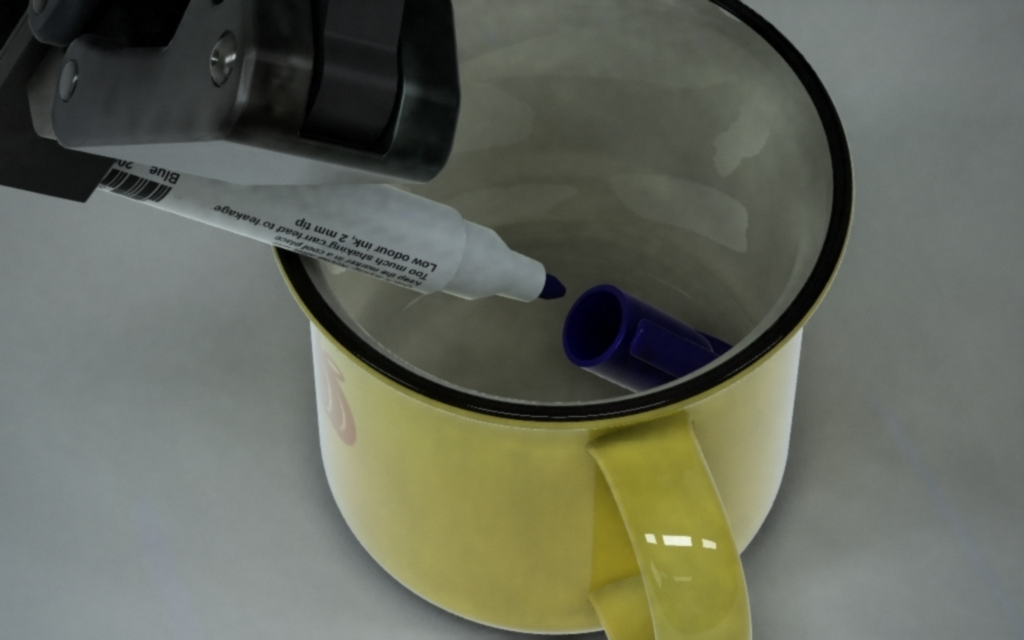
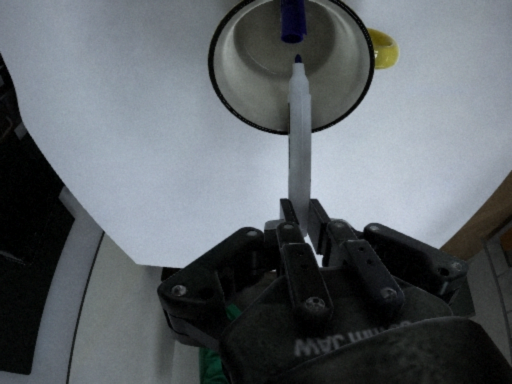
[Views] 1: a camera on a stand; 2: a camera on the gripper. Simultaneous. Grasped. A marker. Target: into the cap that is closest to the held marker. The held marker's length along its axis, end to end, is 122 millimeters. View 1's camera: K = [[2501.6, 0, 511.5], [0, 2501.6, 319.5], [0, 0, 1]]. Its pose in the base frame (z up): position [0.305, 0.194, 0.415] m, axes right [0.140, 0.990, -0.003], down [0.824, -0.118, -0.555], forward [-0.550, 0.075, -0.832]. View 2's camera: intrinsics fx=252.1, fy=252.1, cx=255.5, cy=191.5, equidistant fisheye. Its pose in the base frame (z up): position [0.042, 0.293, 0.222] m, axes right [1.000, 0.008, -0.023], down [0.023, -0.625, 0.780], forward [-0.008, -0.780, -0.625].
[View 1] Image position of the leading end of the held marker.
(564, 292)

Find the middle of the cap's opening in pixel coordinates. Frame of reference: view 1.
(594, 325)

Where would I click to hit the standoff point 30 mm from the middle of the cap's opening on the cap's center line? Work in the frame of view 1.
(477, 268)

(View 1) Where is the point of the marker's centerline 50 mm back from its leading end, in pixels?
(332, 215)

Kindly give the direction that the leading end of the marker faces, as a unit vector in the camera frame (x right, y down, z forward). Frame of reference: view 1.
[0.75, 0.24, 0.61]

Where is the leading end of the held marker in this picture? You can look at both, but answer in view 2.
(297, 54)

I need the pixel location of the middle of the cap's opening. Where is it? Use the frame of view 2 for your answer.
(291, 38)

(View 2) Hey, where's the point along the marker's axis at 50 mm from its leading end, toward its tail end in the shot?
(299, 127)

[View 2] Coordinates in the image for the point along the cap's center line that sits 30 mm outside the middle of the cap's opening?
(292, 76)

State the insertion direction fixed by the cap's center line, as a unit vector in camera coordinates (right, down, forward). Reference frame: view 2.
[0.02, -1.00, -0.08]

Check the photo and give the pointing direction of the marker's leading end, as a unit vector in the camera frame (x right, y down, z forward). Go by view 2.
[-0.01, -0.98, -0.19]

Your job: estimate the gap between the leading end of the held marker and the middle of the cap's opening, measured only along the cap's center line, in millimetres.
15.6 mm

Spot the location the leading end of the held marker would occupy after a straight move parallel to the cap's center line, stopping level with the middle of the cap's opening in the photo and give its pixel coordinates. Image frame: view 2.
(297, 34)

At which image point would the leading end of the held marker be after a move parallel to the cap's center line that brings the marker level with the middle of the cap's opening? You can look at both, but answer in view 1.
(623, 321)

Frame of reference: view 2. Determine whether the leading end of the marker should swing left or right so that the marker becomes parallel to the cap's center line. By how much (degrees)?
right, 1°

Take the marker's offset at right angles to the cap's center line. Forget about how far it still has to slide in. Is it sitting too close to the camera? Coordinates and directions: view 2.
Yes

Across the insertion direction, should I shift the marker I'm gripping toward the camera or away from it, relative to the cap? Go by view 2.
I should shift it away from the camera.

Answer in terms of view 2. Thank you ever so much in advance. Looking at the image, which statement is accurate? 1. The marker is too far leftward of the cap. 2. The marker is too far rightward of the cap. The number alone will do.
2

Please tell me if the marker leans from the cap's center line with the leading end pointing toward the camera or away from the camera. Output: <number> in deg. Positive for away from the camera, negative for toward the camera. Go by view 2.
-7

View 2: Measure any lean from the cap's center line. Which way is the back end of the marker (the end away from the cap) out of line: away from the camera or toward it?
Away from the camera

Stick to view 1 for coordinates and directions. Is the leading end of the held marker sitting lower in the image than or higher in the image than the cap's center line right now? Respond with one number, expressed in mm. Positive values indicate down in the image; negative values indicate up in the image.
-2.8

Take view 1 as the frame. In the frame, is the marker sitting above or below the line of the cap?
Above

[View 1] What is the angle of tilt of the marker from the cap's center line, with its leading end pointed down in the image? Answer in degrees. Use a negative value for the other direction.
-6

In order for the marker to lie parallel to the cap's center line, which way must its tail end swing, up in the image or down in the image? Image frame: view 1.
up
